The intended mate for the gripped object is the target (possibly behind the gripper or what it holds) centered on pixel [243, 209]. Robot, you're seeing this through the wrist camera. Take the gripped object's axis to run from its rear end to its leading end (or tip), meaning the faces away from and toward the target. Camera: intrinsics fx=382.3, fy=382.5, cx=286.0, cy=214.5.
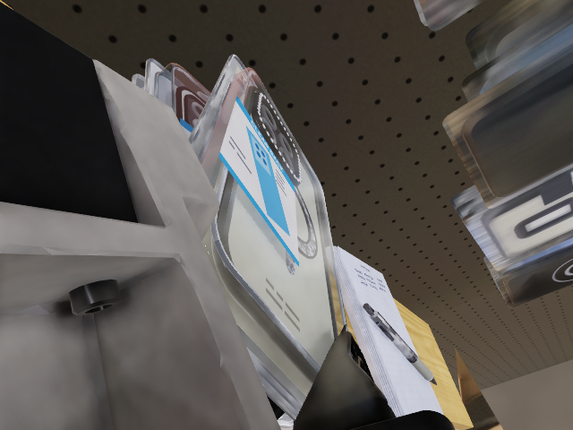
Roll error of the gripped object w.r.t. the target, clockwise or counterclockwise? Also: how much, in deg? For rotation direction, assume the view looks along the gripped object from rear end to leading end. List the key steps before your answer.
Across its leading end, its midline runs from (206,102) to (317,265)
Matched to the target, that would run from (203,123) to (313,242)
So it's rolled about 19° clockwise
Final answer: Clockwise, 19 degrees
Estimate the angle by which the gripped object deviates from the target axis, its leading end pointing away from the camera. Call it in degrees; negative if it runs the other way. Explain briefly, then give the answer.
If it were straight, the gripped object would be seen about 69° from end-on
It's seen about 74° from end-on
Its rear end leans 74 - 69 = 5° farther from the camera, so its leading end points closer to the camera
Final answer: -5
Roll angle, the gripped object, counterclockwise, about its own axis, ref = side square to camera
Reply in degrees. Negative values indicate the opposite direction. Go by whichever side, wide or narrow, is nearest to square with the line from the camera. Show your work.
Across its leading end, its midline runs from (206,102) to (317,265)
Square to the camera, that would run from (221,96) to (316,290)
So it's rolled about 27° counterclockwise
Final answer: 27
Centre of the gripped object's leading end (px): (269,195)
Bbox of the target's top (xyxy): [171, 55, 335, 404]
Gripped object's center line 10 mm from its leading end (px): (287,186)
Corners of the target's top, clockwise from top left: (171,55), (270,145), (335,404), (173,378)
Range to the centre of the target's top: 19.6 cm
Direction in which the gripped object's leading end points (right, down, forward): [-0.87, 0.41, 0.27]
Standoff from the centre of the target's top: 16.0 mm
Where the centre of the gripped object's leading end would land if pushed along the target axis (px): (245,211)
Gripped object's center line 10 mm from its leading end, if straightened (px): (285,184)
